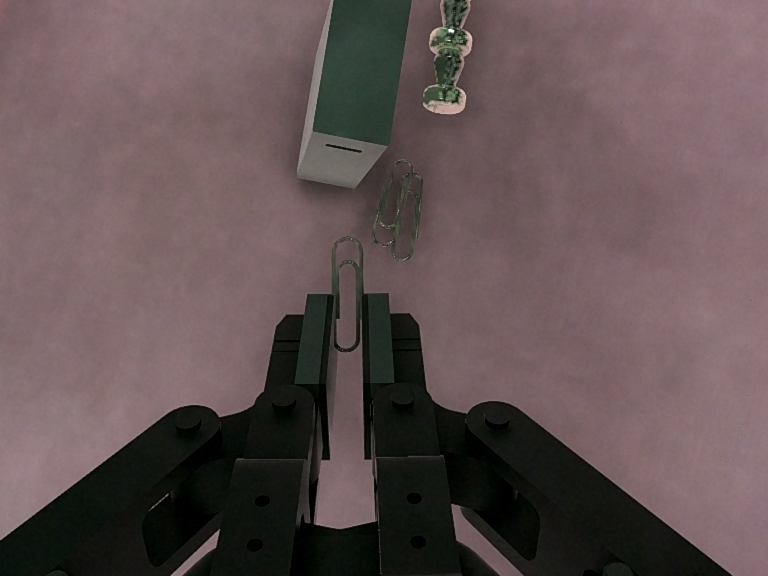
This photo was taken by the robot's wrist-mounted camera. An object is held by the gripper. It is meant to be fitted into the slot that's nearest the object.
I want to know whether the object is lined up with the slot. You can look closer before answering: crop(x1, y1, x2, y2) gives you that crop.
crop(200, 80, 490, 370)
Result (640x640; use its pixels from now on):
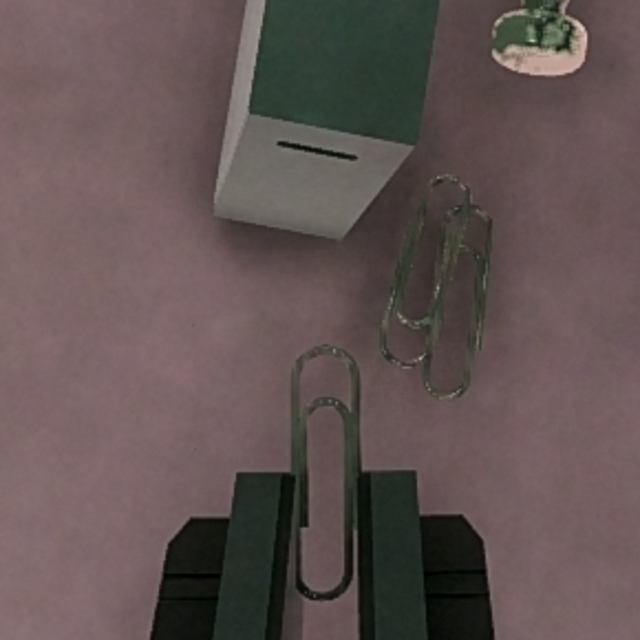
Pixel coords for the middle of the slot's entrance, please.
(317, 150)
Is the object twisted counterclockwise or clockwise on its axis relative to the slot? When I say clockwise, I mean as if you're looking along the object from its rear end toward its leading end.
counterclockwise
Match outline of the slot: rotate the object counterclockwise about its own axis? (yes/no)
no
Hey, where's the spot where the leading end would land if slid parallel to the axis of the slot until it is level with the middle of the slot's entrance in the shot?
(356, 147)
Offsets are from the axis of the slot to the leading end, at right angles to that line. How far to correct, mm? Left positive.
4.3 mm
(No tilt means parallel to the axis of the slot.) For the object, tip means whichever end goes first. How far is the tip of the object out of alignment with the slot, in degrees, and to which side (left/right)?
9 degrees, left
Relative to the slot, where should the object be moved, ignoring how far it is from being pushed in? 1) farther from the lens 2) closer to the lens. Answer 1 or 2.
1
